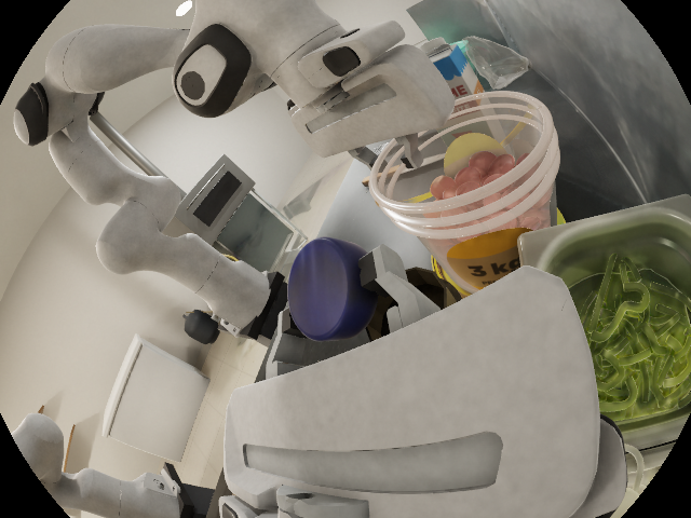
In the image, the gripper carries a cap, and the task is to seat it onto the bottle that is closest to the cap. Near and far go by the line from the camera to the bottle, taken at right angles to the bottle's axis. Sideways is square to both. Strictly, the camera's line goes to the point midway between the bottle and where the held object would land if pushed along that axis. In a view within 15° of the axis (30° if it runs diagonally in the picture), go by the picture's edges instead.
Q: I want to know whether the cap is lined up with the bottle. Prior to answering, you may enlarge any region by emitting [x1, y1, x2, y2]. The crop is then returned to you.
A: [220, 190, 500, 470]
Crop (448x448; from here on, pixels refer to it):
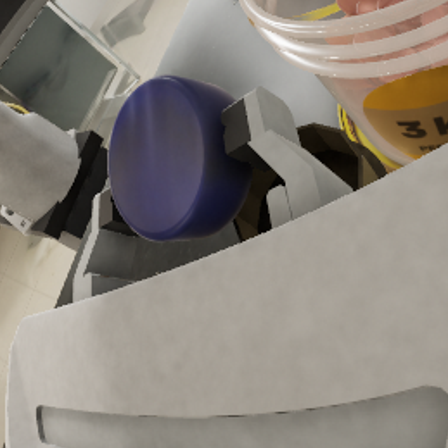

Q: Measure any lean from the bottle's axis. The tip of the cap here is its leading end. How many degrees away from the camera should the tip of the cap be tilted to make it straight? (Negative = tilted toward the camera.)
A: -14°

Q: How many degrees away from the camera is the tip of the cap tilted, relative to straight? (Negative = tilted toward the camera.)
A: 14°

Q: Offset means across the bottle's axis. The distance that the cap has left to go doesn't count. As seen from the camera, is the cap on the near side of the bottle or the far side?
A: far

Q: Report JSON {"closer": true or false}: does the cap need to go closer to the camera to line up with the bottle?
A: {"closer": true}

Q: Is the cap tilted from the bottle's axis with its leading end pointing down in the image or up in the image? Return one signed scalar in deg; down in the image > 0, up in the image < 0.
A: -24

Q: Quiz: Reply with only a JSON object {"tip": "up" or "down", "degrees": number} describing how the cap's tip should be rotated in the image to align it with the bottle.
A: {"tip": "down", "degrees": 24}
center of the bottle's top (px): (292, 186)
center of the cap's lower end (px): (193, 160)
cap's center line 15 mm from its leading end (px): (161, 158)
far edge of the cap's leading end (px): (151, 129)
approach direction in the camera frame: [0.61, 0.57, 0.54]
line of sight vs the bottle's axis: 41 degrees
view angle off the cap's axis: 47 degrees
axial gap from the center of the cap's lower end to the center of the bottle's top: 0.0156 m
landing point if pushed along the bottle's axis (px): (218, 180)
